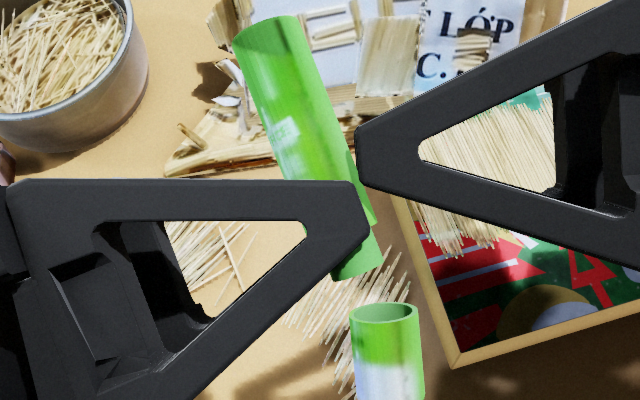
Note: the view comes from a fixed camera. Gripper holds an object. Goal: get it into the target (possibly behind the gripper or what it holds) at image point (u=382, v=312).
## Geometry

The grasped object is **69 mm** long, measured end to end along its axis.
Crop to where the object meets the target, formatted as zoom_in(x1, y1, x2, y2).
zoom_in(170, 70, 500, 400)
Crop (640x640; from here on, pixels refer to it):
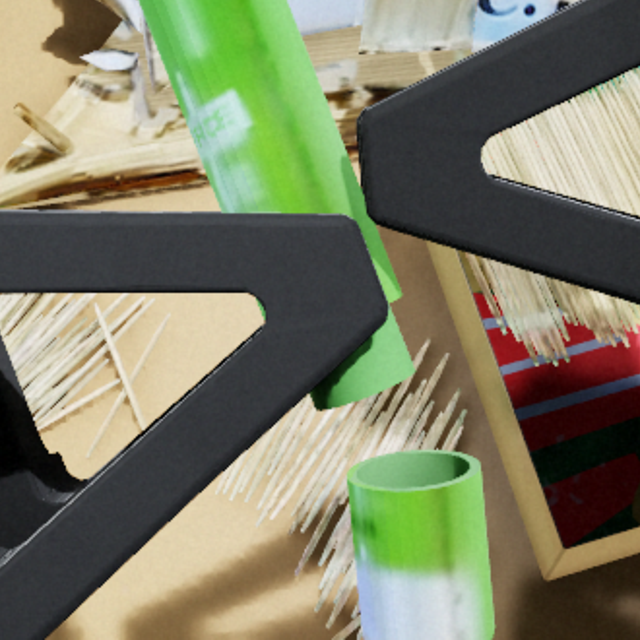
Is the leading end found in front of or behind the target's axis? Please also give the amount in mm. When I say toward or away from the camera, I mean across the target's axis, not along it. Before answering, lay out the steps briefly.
Leading end at (365, 389), target at (412, 469)
Gap along the axis ≈ 13.0 mm
Pushed straight in, it lands at (374, 481)
Its miss has a component of 8.4 px toward the viewer
Scale that way ≈ 2.2 px/mm
Offset = 8.4 / 2.2 = 3.8 mm
So: In front, 3.8 mm
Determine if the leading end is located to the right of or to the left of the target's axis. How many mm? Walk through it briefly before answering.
Leading end at (365, 389), target at (412, 469)
Gap along the axis ≈ 13.0 mm
Pushed straight in, it lands at (374, 481)
Its miss has a component of 39.0 px to the left
Scale that way ≈ 7.18 px/mm
Offset = 39.0 / 7.18 = 5.4 mm
So: Left, 5.4 mm
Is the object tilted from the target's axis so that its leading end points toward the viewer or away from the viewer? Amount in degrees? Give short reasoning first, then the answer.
If it were straight, the object would be seen about 77° from end-on
It's seen about 82° from end-on
Its tail end leans 82 - 77 = 5° away from the viewer, so its leading end points toward the viewer
So: Toward, 5 degrees
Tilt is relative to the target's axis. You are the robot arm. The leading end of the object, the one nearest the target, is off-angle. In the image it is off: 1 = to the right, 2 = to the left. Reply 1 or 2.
1
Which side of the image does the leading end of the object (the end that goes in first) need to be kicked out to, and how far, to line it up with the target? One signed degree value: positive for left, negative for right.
16°
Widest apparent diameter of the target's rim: 113 px
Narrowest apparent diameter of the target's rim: 34 px
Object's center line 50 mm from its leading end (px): (231, 49)
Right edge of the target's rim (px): (470, 464)
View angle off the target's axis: 73 degrees
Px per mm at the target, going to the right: 7.1
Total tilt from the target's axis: 17 degrees
